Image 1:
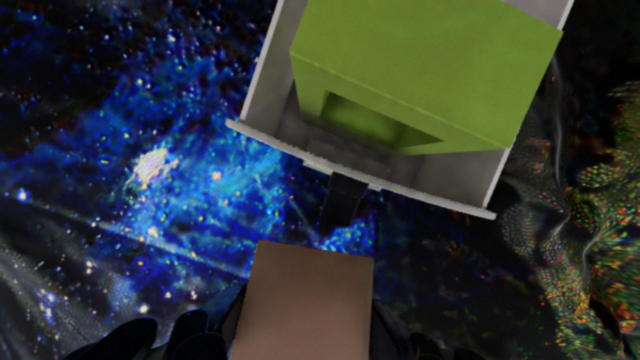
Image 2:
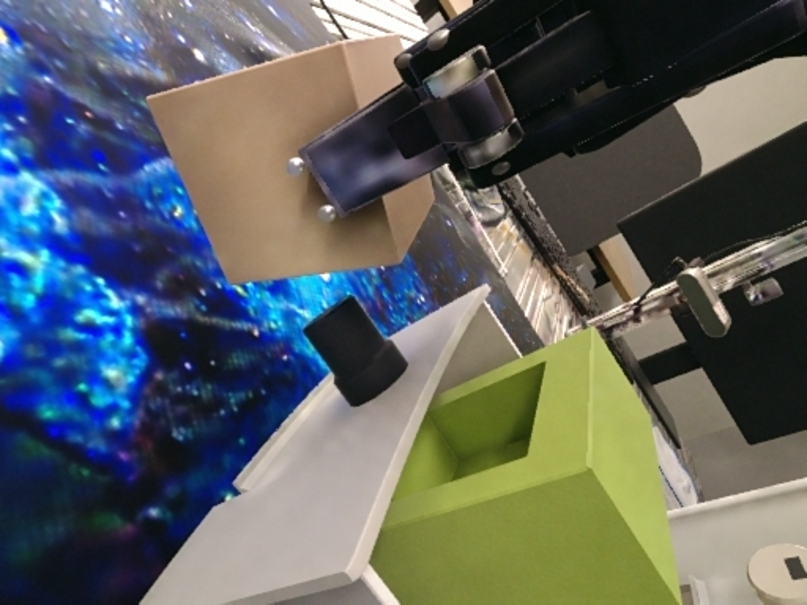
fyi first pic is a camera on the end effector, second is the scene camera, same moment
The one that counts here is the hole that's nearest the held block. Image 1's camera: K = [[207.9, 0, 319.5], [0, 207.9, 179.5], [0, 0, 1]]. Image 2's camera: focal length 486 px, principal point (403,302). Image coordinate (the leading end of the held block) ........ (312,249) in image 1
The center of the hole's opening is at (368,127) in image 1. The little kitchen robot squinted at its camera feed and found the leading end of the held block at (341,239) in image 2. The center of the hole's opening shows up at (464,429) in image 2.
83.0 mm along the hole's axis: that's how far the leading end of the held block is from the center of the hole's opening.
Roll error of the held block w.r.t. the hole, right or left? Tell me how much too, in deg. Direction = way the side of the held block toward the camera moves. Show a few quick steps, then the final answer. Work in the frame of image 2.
Across its leading end, its midline runs from (269,250) to (420,227)
Matched to the hole, that would run from (271,248) to (419,229)
So it's rolled about 3° right
Final answer: right, 3°

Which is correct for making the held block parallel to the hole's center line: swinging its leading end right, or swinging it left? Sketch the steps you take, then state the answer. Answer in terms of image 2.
Leading end at (341,239)
50 mm back along its center line: (294,91)
If it were straight, that would be at (259,118)
The difference has a component of 41.2 px right
At about 3.04 px/mm, that's 41.2 / 3.04 = 13.6 mm
Its tail end leans asin(13.6 / 50) = 16° that way, so its leading end points left
Final answer: right

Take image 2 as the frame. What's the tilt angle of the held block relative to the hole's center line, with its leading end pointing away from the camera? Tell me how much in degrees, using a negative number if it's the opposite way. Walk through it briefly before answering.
If it were straight, the held block would be seen about 94° from end-on
It's seen about 72° from end-on
Its tail end leans 94 - 72 = 22° towards the camera, so its leading end points away from the camera
Final answer: 22

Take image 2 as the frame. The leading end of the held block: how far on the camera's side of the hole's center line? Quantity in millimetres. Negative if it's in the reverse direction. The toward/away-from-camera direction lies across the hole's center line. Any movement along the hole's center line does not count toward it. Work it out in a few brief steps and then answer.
Image 2: leading end at (341,239), hole at (464,429)
Image 1: leading end at (312,249), hole at (368,127)
Let g be the gap along the axis, d the offset away from image 2's camera, and s the offset to the right in image 2
s ≈ 1.8 mm
In image 2 it looks 77.8 mm out along the axis: 0.93 g + 0.38 d = 77.8
In image 1 it looks -3.1 mm across the axis (right is positive): -0.94 d - 0.34 s = -3.1
Solving: g = 82.6 mm, d = 2.6 mm
Final answer: -2.6

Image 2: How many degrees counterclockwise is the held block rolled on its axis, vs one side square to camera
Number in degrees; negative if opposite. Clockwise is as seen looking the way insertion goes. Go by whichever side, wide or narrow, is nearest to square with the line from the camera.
-26
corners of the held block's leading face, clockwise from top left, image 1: (258,238), (374,257), (346,256), (271,244)
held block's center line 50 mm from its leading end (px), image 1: (297,345)
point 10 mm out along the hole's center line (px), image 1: (361,142)
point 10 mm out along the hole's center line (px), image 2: (449,408)
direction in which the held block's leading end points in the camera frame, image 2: [0.23, 0.86, 0.45]
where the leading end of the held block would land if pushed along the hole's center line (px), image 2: (466,424)
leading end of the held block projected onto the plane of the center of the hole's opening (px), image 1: (363,125)

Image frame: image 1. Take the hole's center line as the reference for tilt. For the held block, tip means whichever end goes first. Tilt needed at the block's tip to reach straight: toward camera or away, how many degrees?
Toward, 23°

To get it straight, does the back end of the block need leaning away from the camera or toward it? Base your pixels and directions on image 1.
Away from the camera

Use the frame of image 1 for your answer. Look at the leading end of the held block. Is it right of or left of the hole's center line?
left

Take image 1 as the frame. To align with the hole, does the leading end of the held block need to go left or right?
right
